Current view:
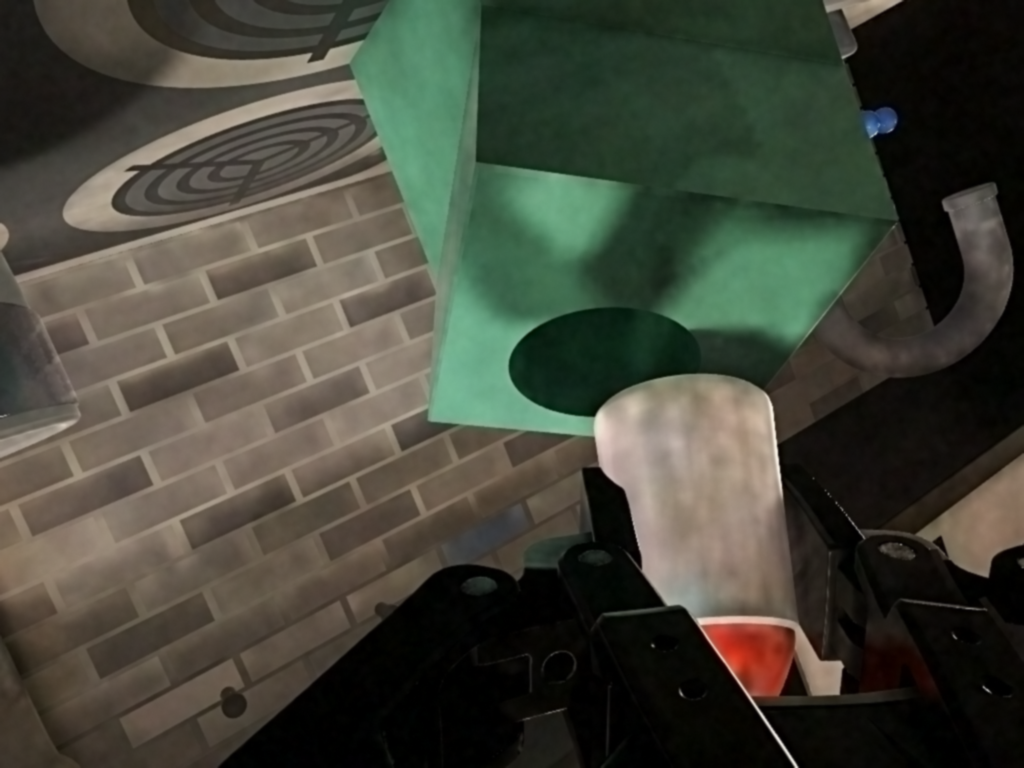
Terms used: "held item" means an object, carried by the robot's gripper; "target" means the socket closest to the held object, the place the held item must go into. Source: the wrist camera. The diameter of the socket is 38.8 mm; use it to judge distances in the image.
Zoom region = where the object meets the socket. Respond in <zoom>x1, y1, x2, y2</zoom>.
<zoom>370, 50, 970, 650</zoom>
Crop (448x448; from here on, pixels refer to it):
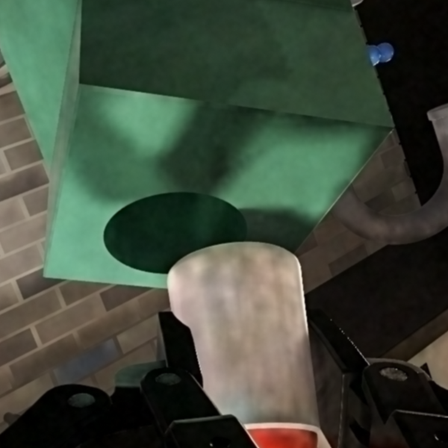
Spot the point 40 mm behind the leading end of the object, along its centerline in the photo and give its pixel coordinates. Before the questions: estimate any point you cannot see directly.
[250, 415]
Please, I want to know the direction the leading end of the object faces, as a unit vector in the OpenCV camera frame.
[-0.03, -0.89, 0.45]
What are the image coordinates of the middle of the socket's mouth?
[174, 236]
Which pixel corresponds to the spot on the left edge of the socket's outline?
[104, 244]
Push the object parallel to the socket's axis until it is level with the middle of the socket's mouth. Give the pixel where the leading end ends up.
[229, 250]
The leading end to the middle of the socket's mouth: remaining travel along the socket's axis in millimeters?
6 mm
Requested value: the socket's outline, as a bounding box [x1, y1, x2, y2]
[103, 192, 247, 273]
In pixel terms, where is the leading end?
[231, 268]
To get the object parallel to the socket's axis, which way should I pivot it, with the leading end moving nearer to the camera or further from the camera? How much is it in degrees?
Further, 7 degrees
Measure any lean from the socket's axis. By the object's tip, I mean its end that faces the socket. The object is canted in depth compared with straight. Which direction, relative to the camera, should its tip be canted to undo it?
Away from the camera
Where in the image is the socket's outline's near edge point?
[167, 192]
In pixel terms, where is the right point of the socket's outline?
[247, 229]
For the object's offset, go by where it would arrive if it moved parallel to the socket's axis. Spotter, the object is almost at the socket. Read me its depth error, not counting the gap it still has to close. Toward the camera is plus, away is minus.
-9 mm
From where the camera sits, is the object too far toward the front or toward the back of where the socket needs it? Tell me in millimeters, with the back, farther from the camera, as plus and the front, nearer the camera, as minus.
+9 mm
